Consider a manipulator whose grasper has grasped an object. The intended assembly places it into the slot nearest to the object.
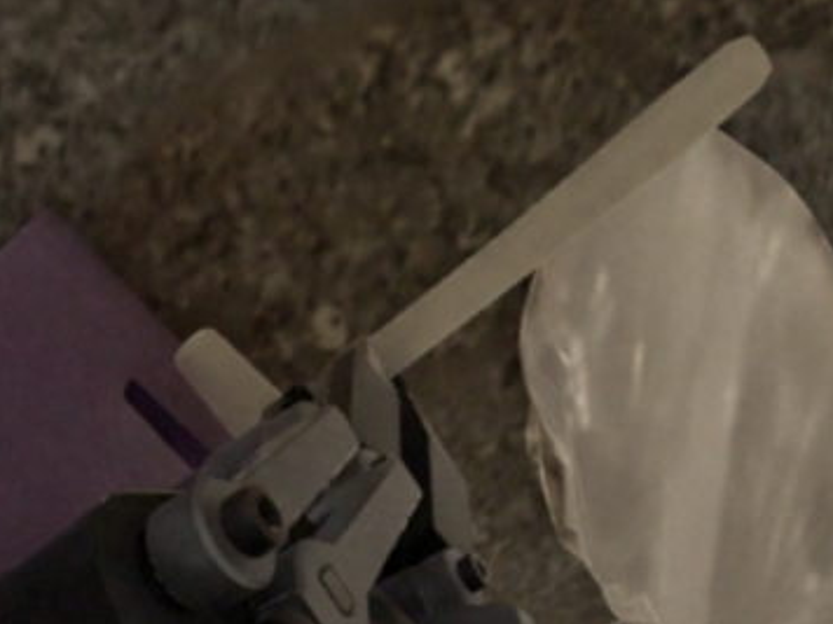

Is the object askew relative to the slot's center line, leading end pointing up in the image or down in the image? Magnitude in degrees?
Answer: up, 1 deg
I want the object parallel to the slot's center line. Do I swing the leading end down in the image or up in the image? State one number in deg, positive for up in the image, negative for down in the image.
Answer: -1
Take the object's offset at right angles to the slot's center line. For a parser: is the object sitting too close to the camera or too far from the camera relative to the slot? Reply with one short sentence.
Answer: It is too far from the camera.
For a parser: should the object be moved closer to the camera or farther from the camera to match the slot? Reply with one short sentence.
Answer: It should be moved closer to the camera.
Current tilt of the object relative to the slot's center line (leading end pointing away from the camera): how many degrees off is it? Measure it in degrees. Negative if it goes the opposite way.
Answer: -1
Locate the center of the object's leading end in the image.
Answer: (252, 455)
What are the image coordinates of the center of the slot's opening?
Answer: (220, 479)
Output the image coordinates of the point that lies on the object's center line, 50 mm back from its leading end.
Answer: (443, 310)
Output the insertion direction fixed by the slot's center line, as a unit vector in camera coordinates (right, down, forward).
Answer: [-0.73, 0.61, 0.30]
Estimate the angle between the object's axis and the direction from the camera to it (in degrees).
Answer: 72 deg
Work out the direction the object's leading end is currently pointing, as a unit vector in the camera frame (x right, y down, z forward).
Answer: [-0.74, 0.60, 0.29]
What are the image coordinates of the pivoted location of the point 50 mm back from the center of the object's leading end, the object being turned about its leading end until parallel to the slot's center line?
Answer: (440, 307)
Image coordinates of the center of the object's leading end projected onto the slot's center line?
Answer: (238, 465)
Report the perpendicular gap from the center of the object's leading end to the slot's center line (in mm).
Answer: 11 mm
